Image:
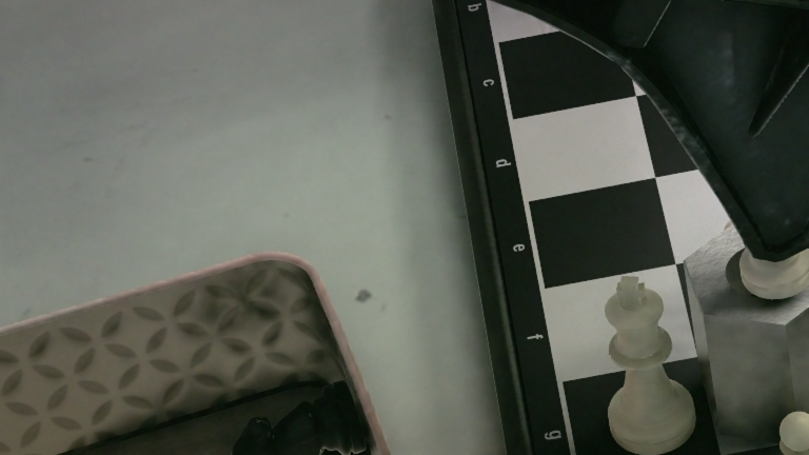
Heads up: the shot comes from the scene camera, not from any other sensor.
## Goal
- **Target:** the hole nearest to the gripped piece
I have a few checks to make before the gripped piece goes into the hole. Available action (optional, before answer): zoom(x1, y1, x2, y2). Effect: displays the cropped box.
zoom(659, 210, 809, 360)
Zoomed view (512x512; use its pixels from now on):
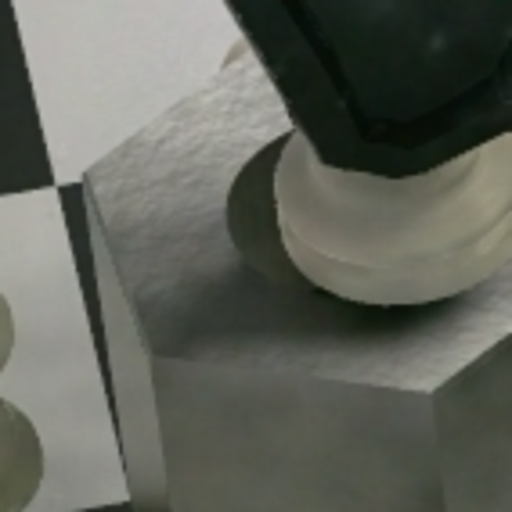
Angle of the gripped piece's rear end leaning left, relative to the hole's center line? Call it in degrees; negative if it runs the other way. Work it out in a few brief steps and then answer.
Lower end at (407, 221)
10 mm back along its center line: (389, 108)
If it were straight, that would be at (392, 108)
The difference has a component of 3.9 px left
At about 16.03 px/mm, that's 3.9 / 16.03 = 0.2 mm
Its rear end leans asin(0.2 / 10) = 1° that way, so its lower end points right
Final answer: 1
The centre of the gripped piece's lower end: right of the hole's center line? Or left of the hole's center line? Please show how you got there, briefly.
Lower end at (407, 221), hole at (357, 203)
Gap along the axis ≈ 2.7 mm
Pushed straight in, it lands at (410, 251)
Its miss has a component of 47.4 px right
Scale that way ≈ 15.78 px/mm
Offset = 47.4 / 15.78 = 3.0 mm
Final answer: Right
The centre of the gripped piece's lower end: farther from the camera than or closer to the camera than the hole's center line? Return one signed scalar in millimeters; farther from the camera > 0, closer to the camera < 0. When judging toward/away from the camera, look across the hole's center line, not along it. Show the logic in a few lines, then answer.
Lower end at (407, 221), hole at (357, 203)
Gap along the axis ≈ 2.7 mm
Pushed straight in, it lands at (410, 251)
Its miss has a component of 53.4 px closer to the camera
Scale that way ≈ 10.82 px/mm
Offset = 53.4 / 10.82 = 4.9 mm
Final answer: -4.9
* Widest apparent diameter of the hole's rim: 265 px
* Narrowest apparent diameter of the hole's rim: 181 px
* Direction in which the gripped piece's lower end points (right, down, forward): [0.19, 0.72, 0.66]
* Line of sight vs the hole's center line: 46 deg
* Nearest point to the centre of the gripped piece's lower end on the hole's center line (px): (353, 174)
